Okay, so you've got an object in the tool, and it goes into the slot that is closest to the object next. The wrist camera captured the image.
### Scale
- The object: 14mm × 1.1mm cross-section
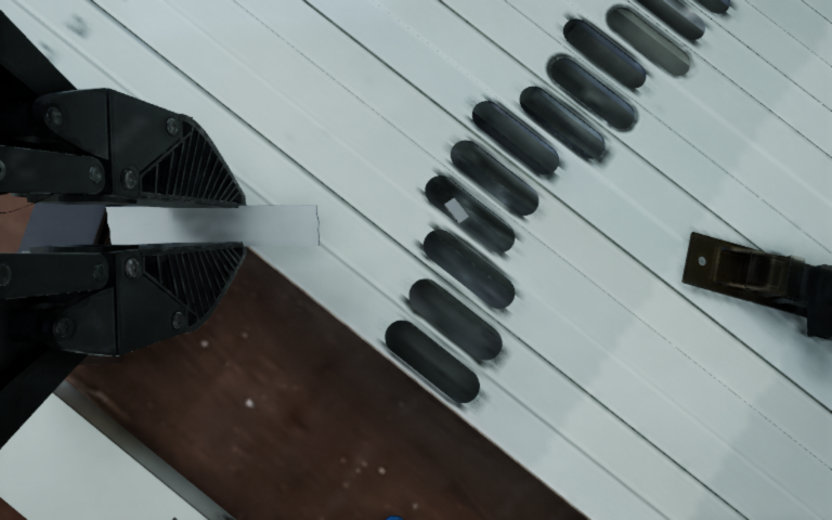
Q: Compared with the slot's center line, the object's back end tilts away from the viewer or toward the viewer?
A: Toward
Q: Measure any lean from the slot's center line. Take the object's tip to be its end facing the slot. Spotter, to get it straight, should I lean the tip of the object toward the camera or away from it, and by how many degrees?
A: Toward the camera, 10°
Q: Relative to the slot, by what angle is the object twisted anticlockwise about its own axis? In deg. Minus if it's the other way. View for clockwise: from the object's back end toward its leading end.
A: +25
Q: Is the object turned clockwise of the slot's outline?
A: No.
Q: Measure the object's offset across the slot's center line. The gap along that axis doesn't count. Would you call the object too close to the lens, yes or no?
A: Yes
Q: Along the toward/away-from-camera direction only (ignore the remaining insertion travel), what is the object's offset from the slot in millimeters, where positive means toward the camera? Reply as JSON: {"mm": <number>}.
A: {"mm": 9.1}
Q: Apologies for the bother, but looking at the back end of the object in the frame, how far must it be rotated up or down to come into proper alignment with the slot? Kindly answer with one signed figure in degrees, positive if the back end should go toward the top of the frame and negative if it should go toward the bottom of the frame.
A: -12°
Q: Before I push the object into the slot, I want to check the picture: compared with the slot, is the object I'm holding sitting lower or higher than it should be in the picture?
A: lower
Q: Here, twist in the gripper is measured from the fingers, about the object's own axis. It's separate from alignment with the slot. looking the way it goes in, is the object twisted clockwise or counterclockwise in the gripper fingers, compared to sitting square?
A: counterclockwise
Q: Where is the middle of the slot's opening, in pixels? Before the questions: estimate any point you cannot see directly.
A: [107, 222]
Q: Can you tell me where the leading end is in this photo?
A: [109, 226]
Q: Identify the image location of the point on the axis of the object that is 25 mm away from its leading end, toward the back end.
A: [176, 226]
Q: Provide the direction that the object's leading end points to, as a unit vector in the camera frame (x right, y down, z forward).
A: [-0.99, 0.00, 0.10]
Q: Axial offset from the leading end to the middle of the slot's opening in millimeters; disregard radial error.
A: 5.2 mm
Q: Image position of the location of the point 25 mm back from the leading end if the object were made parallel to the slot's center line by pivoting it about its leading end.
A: [179, 242]
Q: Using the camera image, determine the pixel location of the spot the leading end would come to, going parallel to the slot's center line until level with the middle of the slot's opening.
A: [94, 222]
